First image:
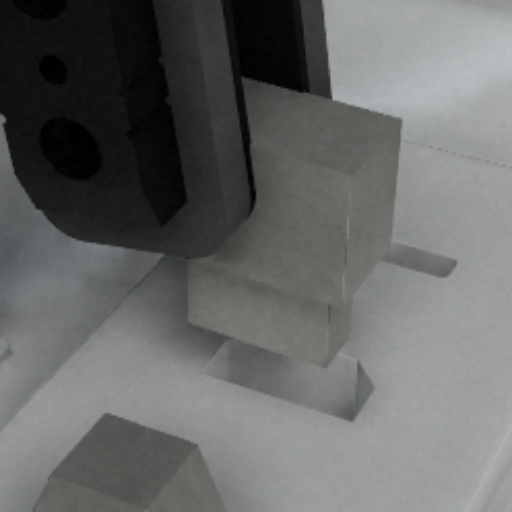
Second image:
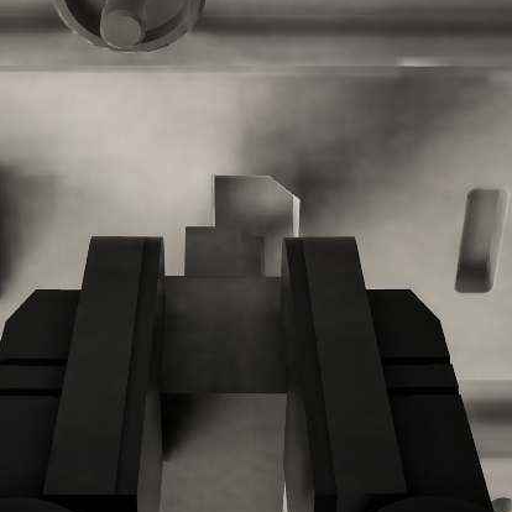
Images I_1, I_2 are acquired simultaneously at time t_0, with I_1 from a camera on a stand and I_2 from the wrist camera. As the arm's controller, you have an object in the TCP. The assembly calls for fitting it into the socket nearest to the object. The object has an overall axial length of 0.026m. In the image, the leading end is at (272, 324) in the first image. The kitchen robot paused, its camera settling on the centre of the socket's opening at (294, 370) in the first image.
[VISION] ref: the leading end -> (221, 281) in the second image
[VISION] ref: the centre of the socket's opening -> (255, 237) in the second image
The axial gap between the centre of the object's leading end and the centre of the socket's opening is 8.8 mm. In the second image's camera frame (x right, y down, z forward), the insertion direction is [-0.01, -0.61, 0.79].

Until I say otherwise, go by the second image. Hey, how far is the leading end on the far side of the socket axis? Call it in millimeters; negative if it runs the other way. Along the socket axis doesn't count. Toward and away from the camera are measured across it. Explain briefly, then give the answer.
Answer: The second image: leading end at (221, 281), socket at (255, 237)
The first image: leading end at (272, 324), socket at (294, 370)
Let g be the gap along the axis, d the offset away from the second image's camera, and s the offset to the right in the second image
s ≈ -3.9 mm
In the second image it looks 4.9 mm out along the axis: 0.66 g + 0.75 d + 0.01 s = 4.9
In the first image it looks 4.8 mm out along the axis: 0.78 g - 0.25 d + 0.58 s = 4.8
Solving: g = 8.7 mm, d = -1.1 mm
=> -1.1
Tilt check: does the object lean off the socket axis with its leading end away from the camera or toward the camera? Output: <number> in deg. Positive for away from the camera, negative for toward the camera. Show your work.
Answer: Leading end at (221, 281)
20 mm back along its center line: (222, 419)
If it were straight, that would be at (220, 417)
The difference has a component of 1.7 px away from the camera
At about 6.63 px/mm, that's 1.7 / 6.63 = 0.3 mm
Its tail end leans asin(0.3 / 20) = 1° that way, so its leading end points toward the camera
=> -1
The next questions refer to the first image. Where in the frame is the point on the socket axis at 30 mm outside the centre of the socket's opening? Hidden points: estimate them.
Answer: (302, 143)
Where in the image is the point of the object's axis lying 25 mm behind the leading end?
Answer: (281, 126)
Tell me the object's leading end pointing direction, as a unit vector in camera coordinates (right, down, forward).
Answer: [-0.06, 0.83, 0.55]
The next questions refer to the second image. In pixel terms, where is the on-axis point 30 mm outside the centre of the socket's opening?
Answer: (259, 433)
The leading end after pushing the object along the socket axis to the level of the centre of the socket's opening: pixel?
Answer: (222, 230)
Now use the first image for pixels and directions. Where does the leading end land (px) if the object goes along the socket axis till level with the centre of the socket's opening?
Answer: (271, 387)
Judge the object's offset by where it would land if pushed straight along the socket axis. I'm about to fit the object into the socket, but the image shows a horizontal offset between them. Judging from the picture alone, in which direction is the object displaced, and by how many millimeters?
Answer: Left, 2.6 mm.
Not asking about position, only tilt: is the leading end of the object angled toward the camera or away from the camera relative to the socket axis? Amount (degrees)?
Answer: 0°
